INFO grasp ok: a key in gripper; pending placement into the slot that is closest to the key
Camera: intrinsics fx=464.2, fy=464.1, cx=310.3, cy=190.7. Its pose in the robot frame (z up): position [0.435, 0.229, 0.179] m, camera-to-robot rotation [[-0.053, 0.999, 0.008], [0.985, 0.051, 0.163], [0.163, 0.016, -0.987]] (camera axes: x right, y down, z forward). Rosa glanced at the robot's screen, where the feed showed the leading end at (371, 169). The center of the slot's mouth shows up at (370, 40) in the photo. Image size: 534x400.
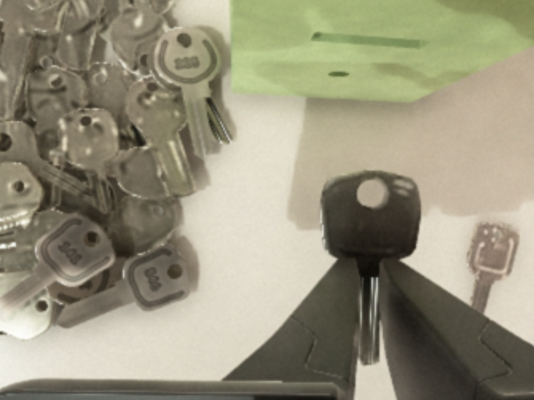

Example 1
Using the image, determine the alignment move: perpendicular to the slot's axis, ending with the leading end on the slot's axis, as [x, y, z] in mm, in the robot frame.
[0.0, 0.0, -3.2]
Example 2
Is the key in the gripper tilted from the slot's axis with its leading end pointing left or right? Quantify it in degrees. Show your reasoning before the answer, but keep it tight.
Leading end at (371, 169)
30 mm back along its center line: (368, 296)
If it were straight, that would be at (368, 300)
The difference has a component of 0.0 px right
At about 4.33 px/mm, that's 0.0 / 4.33 = 0.0 mm
Its tail end leans asin(0.0 / 30) = 0° that way
=> 0°
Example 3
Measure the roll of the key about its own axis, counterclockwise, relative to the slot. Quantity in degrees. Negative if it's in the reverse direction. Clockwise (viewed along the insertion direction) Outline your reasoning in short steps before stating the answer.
Across its leading end, its midline runs from (335, 169) to (407, 170)
Matched to the slot, that would run from (336, 169) to (405, 169)
So it's rolled about 9° counterclockwise
=> +9
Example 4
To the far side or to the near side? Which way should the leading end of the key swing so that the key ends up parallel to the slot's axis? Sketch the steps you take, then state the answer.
If it were straight, the key would be seen about 88° from end-on
It's seen about 94° from end-on
Its tail end leans 94 - 88 = 6° to the far side, so its leading end points to the near side
=> Far side
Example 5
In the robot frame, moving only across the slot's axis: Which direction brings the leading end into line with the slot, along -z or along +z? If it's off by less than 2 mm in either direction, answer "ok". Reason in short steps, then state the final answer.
Move right ≈ -0.9 mm, along [-0.03, 0.96, 0.28]
Move to the far side ≈ 3.1 mm, along [-0.01, 0.28, -0.96]
z: -0.9 × 0.28 + 3.1 × -0.96 = -3.2 mm
=> -z
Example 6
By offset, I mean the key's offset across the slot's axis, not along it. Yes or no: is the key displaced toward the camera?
Yes
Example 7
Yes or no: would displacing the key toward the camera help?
No
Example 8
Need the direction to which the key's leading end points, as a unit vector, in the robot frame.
[-0.99, -0.06, 0.09]
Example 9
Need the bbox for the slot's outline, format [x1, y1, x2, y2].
[310, 32, 431, 48]
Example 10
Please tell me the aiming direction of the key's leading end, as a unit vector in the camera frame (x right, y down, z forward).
[0.01, -0.99, -0.11]
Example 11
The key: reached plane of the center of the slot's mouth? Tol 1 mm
No
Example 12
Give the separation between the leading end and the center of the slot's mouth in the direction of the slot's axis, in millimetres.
30.4 mm
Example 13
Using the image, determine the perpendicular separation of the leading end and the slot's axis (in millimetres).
3.2 mm
